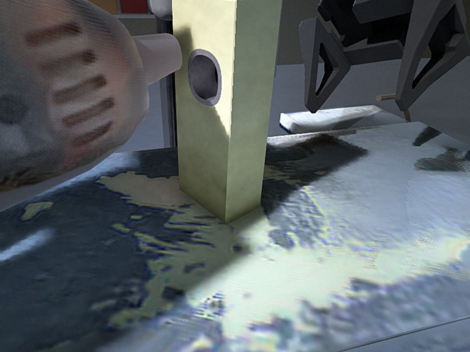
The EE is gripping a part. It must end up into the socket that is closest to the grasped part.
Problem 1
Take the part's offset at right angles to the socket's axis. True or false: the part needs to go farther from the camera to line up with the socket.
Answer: False

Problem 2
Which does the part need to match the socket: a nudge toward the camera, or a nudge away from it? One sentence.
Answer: It needs a nudge toward the camera.

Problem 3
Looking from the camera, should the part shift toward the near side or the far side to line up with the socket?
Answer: Near side

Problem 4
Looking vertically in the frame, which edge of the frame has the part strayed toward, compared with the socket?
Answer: The top edge

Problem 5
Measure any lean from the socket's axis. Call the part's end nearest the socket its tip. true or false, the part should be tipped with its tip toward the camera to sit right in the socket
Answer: true

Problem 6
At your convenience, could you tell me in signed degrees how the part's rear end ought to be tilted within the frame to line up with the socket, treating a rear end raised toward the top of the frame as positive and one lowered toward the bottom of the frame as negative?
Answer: +8°

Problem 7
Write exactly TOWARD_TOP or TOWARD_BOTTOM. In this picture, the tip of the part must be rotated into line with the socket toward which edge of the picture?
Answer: TOWARD_BOTTOM
